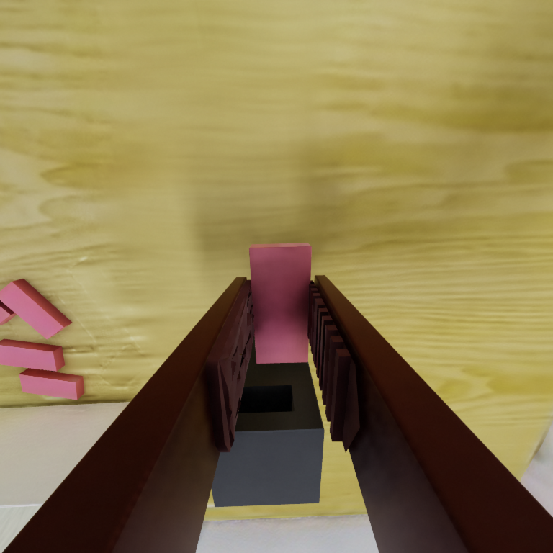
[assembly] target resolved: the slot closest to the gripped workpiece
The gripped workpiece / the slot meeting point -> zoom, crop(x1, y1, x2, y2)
crop(120, 210, 380, 470)
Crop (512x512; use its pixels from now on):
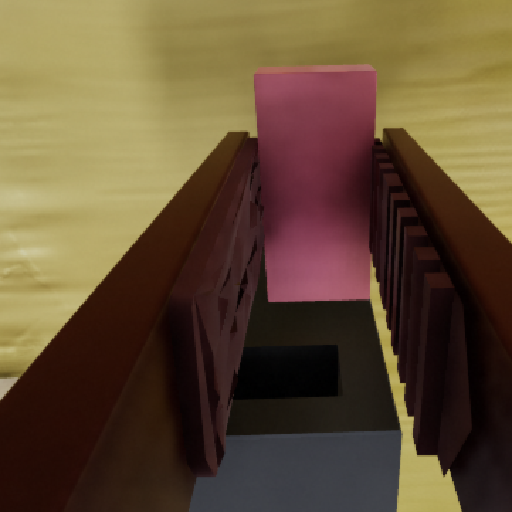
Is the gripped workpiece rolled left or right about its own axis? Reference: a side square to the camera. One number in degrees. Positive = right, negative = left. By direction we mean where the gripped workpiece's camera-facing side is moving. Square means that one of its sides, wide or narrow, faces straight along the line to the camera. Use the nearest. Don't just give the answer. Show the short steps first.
Across its leading end, its midline runs from (269, 290) to (367, 287)
Square to the camera, that would run from (269, 289) to (367, 288)
So it's rolled about 2° right
=> 2
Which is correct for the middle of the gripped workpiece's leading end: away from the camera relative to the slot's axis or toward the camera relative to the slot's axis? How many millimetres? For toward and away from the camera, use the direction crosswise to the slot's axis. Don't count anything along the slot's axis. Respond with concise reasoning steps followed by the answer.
Leading end at (318, 288), slot at (279, 370)
Gap along the axis ≈ 14.5 mm
Pushed straight in, it lands at (319, 344)
Its miss has a component of 23.6 px away from the camera
Scale that way ≈ 4.04 px/mm
Offset = 23.6 / 4.04 = 5.8 mm
=> Away, 5.8 mm
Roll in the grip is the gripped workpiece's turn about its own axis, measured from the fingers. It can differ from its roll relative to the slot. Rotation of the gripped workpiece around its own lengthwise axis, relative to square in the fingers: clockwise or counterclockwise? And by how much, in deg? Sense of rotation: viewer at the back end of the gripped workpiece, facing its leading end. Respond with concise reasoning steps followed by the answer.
Across its leading end, its midline runs from (269, 290) to (367, 287)
Square in the fingers, that would run from (269, 289) to (367, 288)
So it's rolled about 1° counterclockwise
=> Counterclockwise, 1 degree
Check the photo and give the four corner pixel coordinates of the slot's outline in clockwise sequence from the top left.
(223, 347), (337, 344), (343, 396), (211, 400)
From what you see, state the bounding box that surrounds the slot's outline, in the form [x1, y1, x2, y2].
[211, 344, 343, 400]
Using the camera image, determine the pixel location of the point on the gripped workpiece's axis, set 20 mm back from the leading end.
(316, 201)
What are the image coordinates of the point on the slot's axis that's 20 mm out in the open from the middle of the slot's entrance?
(274, 288)
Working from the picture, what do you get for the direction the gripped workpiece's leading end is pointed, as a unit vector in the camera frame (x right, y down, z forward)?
[0.02, 0.95, 0.31]
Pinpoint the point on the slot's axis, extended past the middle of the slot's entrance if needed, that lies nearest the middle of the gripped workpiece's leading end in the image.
(276, 311)
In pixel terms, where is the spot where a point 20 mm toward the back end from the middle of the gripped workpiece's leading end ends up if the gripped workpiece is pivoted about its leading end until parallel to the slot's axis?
(317, 201)
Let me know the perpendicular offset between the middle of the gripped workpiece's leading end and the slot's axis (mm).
10.3 mm
